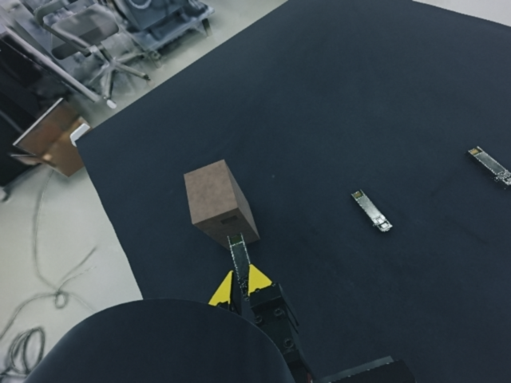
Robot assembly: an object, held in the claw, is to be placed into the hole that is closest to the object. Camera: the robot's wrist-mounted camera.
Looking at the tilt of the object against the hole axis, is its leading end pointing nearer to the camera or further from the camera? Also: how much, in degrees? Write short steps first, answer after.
If it were straight, the object would be seen about 70° from end-on
It's seen about 67° from end-on
Its tail end leans 70 - 67 = 3° nearer to the camera, so its leading end points further from the camera
Answer: 3 degrees further
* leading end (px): (235, 234)
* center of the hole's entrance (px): (229, 219)
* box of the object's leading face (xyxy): [227, 230, 243, 238]
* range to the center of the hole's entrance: 21.2 cm
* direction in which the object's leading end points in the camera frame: [-0.29, -0.80, 0.53]
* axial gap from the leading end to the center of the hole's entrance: 12.9 mm
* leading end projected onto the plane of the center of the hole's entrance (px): (232, 222)
